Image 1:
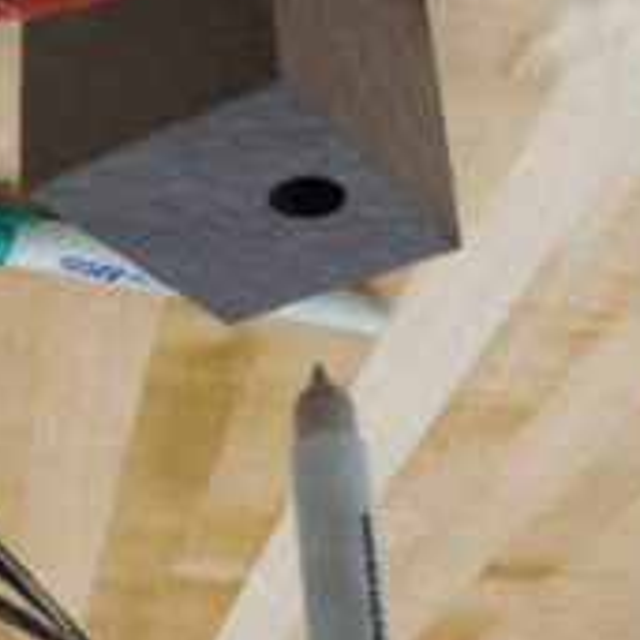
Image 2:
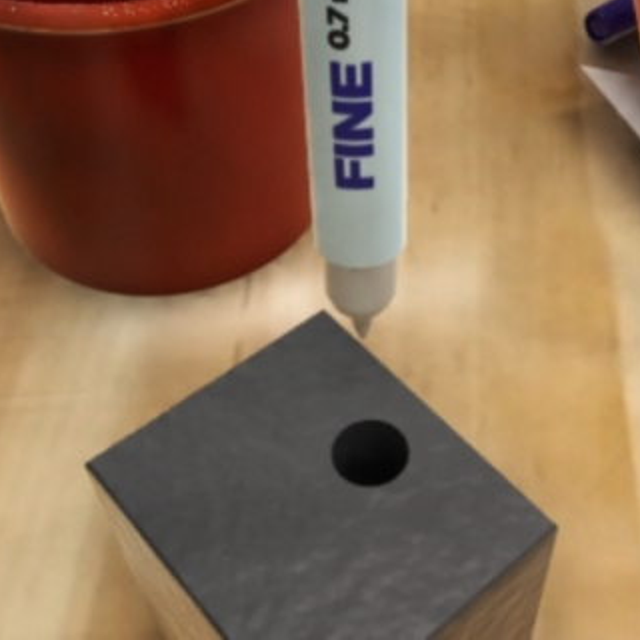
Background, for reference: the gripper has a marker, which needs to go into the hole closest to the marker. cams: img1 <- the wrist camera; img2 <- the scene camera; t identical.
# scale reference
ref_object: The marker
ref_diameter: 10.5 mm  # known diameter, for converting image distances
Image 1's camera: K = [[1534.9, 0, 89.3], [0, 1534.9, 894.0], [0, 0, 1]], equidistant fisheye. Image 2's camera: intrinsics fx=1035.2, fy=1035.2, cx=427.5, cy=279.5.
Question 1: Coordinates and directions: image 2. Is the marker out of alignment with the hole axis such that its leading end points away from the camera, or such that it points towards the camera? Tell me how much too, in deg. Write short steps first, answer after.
If it were straight, the marker would be seen about 38° from end-on
It's seen about 48° from end-on
Its tail end leans 48 - 38 = 10° away from the camera, so its leading end points towards the camera
=> towards, 10°
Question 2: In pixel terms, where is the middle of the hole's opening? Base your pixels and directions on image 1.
[307, 197]
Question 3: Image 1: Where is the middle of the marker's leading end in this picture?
[318, 364]
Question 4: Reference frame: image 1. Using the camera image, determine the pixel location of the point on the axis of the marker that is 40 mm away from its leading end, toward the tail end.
[347, 625]
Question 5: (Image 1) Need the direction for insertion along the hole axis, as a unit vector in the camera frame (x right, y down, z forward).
[-0.01, -0.99, 0.14]
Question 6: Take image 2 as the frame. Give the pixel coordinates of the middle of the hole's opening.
[370, 452]
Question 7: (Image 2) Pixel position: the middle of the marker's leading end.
[362, 336]
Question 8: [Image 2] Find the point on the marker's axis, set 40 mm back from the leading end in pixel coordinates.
[353, 33]
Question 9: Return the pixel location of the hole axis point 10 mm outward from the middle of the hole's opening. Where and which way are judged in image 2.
[368, 413]
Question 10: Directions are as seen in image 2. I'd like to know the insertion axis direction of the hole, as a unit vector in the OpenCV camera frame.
[-0.02, 0.66, 0.75]
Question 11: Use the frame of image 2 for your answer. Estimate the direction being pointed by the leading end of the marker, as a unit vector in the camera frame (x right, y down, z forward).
[-0.02, 0.78, 0.62]
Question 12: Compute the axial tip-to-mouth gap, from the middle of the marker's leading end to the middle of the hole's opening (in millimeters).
27.1 mm
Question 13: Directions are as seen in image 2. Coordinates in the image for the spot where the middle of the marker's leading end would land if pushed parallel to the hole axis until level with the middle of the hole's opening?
[367, 454]
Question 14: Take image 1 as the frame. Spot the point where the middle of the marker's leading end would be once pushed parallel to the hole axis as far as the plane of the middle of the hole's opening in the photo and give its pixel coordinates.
[304, 198]
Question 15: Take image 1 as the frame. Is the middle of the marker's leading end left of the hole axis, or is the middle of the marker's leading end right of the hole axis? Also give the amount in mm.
left, 0.4 mm
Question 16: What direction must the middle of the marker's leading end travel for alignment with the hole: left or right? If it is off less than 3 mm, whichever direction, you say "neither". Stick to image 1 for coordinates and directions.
neither
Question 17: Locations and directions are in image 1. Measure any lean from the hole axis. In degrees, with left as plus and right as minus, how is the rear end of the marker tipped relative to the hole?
-2°
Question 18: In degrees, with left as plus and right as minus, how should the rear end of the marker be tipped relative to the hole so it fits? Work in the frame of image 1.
+2°
